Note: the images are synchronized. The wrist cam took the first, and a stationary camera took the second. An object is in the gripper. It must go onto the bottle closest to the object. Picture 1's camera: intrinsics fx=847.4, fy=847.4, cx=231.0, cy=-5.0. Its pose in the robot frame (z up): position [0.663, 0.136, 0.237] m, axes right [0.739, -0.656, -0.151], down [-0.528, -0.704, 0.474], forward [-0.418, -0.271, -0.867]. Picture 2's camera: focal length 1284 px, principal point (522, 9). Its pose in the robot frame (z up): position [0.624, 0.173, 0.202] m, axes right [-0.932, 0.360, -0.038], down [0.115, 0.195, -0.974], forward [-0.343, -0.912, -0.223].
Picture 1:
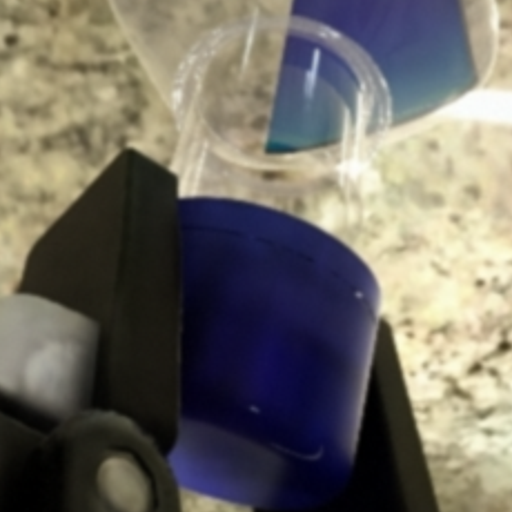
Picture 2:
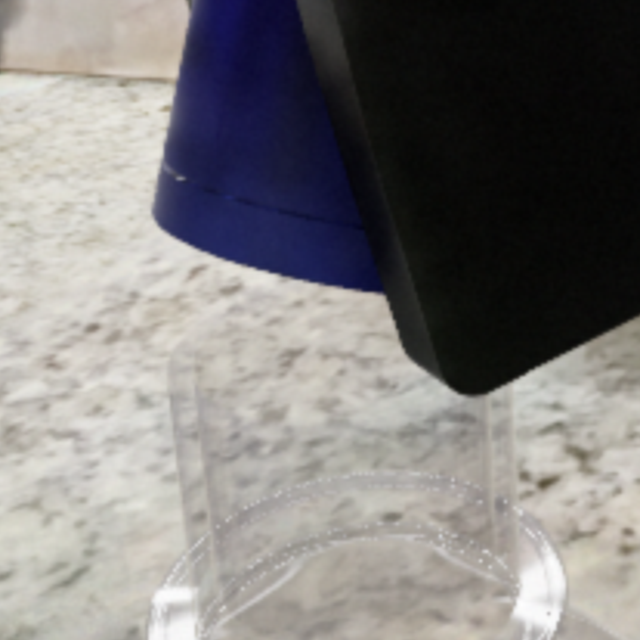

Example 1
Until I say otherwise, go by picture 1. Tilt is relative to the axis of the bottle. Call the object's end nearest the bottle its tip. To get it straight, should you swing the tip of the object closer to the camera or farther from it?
farther

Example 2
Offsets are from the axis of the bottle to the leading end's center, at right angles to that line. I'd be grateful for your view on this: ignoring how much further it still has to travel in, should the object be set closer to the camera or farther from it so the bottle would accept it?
closer

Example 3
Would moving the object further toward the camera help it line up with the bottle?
Yes

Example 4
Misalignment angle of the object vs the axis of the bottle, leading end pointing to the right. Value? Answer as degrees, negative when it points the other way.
5

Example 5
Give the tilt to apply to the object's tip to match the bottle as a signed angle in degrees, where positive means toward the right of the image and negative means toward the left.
-5°
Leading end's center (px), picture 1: (253, 269)
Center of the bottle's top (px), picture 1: (262, 208)
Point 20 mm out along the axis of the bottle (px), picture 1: (239, 339)
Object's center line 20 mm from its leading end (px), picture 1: (205, 441)
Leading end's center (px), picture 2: (361, 243)
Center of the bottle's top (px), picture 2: (341, 346)
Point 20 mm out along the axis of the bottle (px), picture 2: (322, 86)
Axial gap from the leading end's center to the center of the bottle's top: 0.66 cm
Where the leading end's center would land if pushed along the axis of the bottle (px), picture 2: (367, 323)
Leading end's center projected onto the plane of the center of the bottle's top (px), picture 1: (259, 230)

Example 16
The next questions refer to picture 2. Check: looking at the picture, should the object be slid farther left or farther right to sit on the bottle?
Farther left
